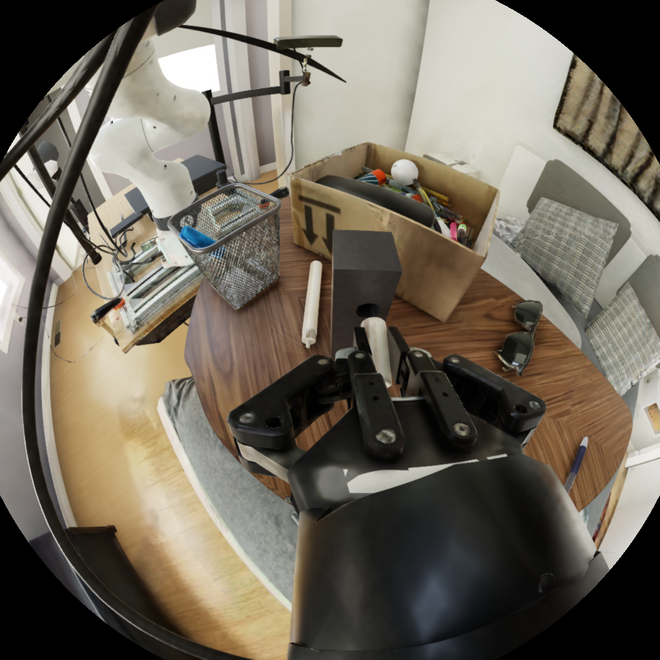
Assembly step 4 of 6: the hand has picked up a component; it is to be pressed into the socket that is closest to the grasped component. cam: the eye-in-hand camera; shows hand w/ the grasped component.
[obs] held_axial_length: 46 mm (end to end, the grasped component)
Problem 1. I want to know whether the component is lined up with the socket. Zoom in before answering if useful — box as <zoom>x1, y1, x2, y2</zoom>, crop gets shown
<zoom>300, 270, 420, 390</zoom>
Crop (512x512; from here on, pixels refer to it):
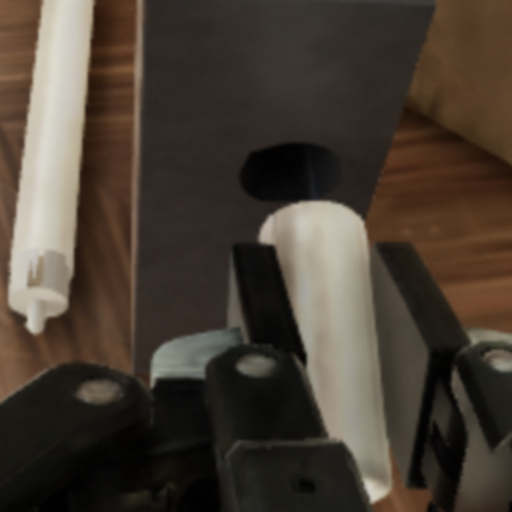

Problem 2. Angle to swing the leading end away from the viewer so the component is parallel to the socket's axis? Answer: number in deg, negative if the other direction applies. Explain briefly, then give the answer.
If it were straight, the component would be seen about 57° from end-on
It's seen about 58° from end-on
Its rear end leans 58 - 57 = 1° away from the viewer, so its leading end points toward the viewer
=> 1

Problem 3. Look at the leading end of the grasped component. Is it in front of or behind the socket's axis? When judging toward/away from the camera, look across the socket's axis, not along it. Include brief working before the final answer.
Leading end at x=309, y=226, socket at x=290, y=174
Gap along the axis ≈ 13.8 mm
Pushed straight in, it lands at x=302, y=158
Its miss has a component of 13.9 px toward the viewer
Scale that way ≈ 3.42 px/mm
Offset = 13.9 / 3.42 = 4.1 mm
=> In front
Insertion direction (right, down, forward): [0.00, -0.85, 0.53]
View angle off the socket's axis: 54°
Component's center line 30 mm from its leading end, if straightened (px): x=326, y=394
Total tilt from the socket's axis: 1°
